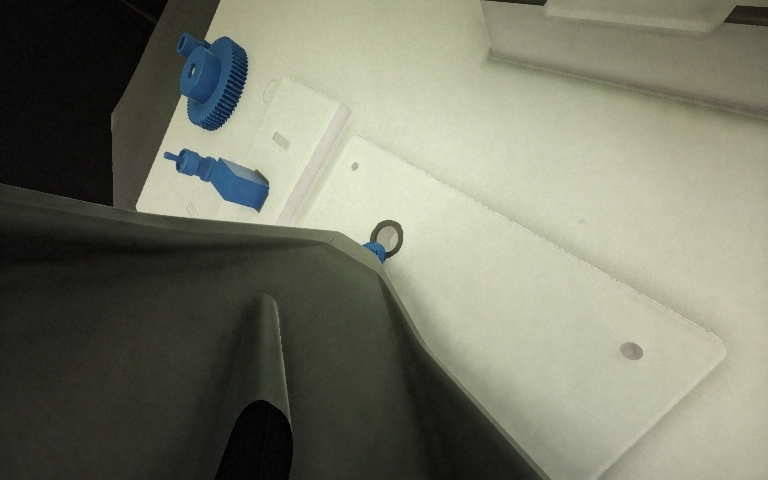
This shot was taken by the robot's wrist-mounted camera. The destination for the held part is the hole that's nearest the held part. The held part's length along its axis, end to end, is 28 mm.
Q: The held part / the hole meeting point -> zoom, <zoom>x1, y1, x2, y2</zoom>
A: <zoom>330, 210, 430, 310</zoom>
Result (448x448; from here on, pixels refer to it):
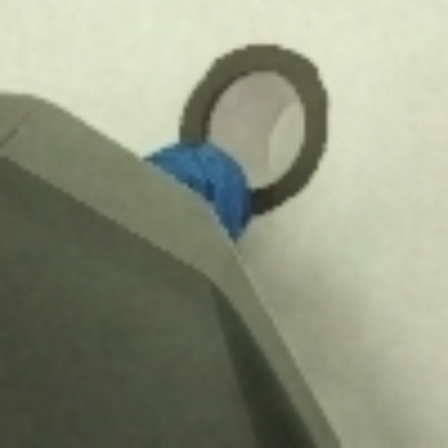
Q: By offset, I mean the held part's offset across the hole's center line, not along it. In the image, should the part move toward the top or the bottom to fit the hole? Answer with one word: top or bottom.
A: top
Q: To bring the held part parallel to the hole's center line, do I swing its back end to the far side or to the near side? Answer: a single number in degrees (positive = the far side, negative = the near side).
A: 19
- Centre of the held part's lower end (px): (195, 198)
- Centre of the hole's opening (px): (251, 129)
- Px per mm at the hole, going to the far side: 11.5
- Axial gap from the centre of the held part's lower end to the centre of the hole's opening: 5 mm
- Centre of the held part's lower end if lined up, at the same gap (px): (217, 119)
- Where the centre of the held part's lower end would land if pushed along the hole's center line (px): (230, 204)
